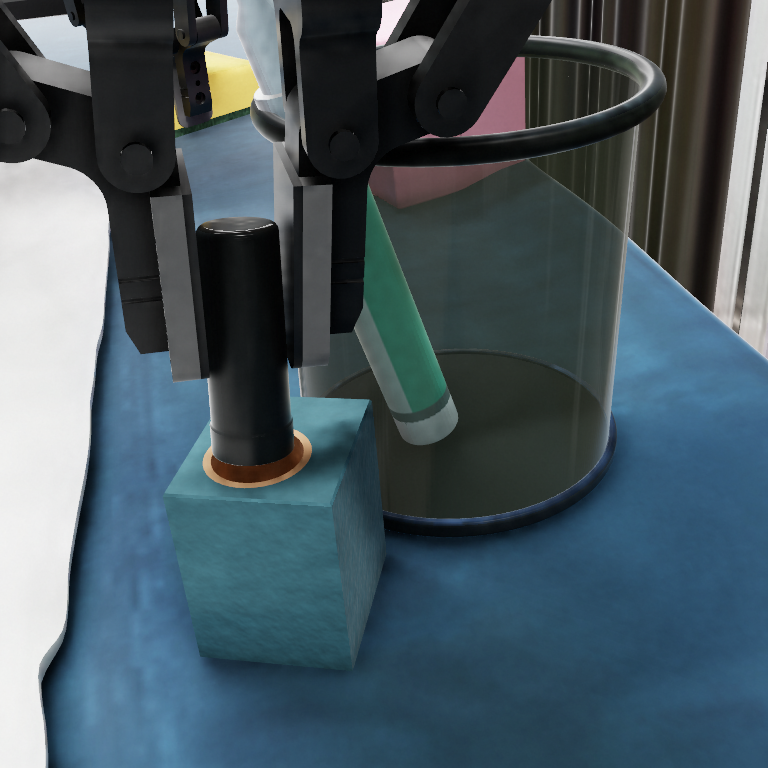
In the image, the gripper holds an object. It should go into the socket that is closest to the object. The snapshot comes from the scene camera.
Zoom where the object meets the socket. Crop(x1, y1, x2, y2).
crop(60, 140, 500, 580)
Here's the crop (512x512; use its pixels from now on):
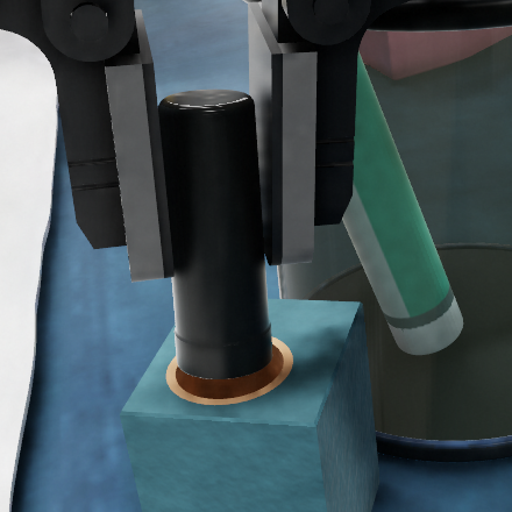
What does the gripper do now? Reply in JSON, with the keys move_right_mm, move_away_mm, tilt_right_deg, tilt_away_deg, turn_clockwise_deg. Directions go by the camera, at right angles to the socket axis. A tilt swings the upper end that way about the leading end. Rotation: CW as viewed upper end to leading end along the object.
{"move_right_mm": 0.5, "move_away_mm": -0.1, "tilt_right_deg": -5, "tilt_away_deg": -9, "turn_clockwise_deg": 0}
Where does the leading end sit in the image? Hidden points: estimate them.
[225, 359]
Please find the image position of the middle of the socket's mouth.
[229, 366]
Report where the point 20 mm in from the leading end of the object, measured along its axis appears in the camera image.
[217, 246]
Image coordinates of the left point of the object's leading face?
[177, 364]
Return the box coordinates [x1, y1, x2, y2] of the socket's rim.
[175, 336, 283, 399]
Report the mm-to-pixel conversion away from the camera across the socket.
3.3
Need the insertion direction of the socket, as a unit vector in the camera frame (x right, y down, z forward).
[0.08, 0.86, 0.51]
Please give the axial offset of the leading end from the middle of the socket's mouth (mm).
1.5
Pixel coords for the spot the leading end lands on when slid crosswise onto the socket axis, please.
[228, 359]
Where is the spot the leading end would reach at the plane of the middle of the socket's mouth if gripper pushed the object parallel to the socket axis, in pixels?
[226, 367]
